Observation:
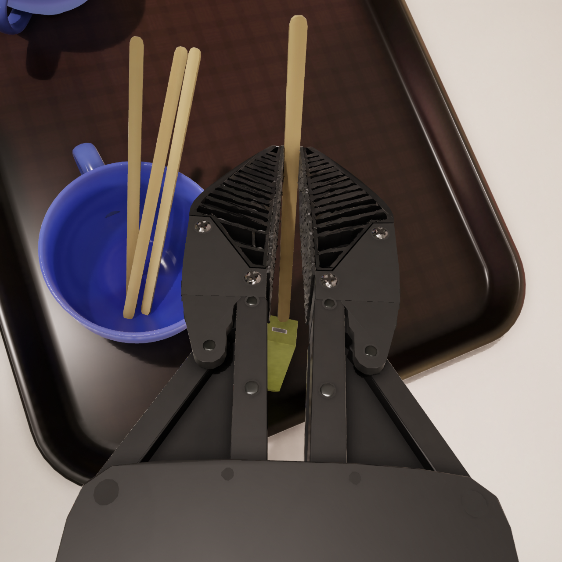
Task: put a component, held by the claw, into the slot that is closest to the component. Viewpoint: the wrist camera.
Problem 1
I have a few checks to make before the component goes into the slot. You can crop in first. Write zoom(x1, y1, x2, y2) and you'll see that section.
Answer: zoom(240, 270, 340, 370)
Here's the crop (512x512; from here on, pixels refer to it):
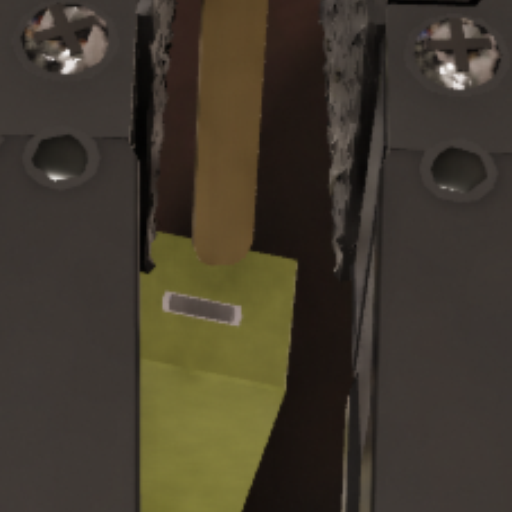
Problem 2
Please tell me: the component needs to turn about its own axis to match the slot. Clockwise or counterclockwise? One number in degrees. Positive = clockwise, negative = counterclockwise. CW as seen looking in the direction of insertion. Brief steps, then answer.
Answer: Across its leading end, its midline runs from (195, 262) to (246, 258)
Matched to the slot, that would run from (195, 258) to (247, 262)
So it's rolled about 14° counterclockwise
=> 14
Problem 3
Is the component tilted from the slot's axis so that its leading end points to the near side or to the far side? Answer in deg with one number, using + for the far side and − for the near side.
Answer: 0
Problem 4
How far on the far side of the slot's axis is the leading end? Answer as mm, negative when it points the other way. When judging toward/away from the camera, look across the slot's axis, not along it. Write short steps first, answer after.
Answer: Leading end at (221, 260), slot at (202, 308)
Gap along the axis ≈ 8.1 mm
Pushed straight in, it lands at (205, 311)
Its miss has a component of 2.2 px to the near side
Scale that way ≈ 7.66 px/mm
Offset = 2.2 / 7.66 = 0.3 mm
=> -0.3
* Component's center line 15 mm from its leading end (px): (226, 152)
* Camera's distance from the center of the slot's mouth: 25.9 cm
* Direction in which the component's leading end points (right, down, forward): [-0.03, 0.73, 0.68]
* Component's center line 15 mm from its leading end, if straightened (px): (253, 159)
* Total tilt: 10°
